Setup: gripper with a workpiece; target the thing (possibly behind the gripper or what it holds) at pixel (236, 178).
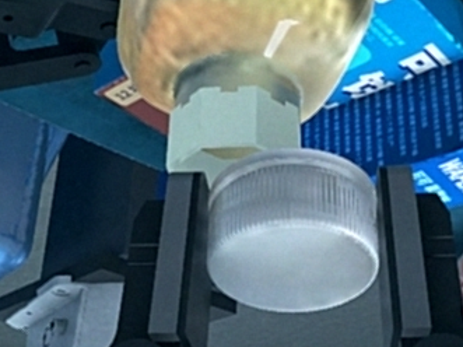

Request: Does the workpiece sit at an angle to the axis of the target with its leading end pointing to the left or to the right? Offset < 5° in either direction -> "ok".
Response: ok
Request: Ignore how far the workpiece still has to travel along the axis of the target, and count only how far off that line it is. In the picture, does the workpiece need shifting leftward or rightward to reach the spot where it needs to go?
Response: It needs shifting leftward.
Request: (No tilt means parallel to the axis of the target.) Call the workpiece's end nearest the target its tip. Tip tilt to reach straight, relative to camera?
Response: 10° toward the camera.
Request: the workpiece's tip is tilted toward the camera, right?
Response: no
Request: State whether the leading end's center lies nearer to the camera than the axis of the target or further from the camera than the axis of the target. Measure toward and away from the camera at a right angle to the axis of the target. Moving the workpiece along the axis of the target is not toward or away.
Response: nearer
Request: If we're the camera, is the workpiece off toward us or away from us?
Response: toward us
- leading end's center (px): (292,203)
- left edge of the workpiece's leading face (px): (208,201)
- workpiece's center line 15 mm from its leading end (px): (292,260)
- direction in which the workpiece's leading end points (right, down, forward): [-0.01, -0.82, 0.58]
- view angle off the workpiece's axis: 52°
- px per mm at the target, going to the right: 4.5
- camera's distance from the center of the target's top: 15.9 cm
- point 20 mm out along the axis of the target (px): (234,260)
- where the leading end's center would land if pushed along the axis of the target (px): (292,174)
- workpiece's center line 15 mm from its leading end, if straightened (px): (293,266)
